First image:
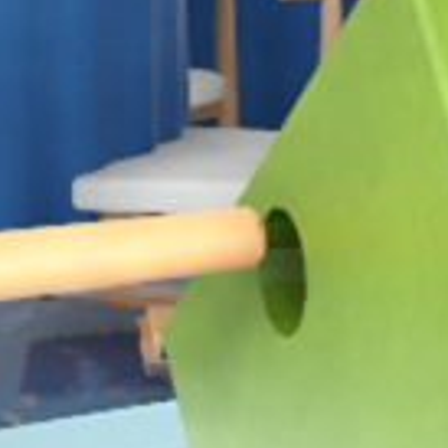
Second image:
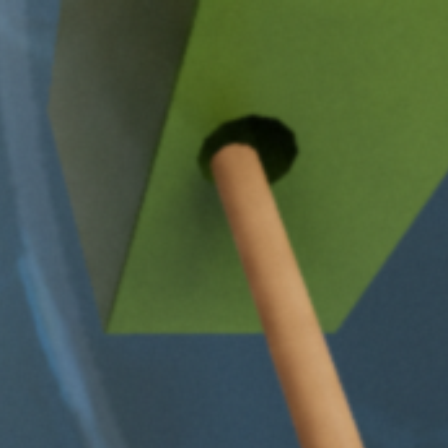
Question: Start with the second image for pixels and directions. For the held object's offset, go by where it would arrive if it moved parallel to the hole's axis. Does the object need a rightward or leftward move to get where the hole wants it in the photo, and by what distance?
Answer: Rightward, 1.7 mm

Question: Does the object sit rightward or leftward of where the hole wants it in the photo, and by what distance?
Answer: Leftward, 1.7 mm

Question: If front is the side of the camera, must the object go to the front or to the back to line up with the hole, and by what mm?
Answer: To the back, 2.8 mm.

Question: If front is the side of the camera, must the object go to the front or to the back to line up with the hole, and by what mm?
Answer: To the back, 2.8 mm.

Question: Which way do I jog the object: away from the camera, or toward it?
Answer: away

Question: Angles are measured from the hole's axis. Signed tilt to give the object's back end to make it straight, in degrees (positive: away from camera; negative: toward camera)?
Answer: -2°
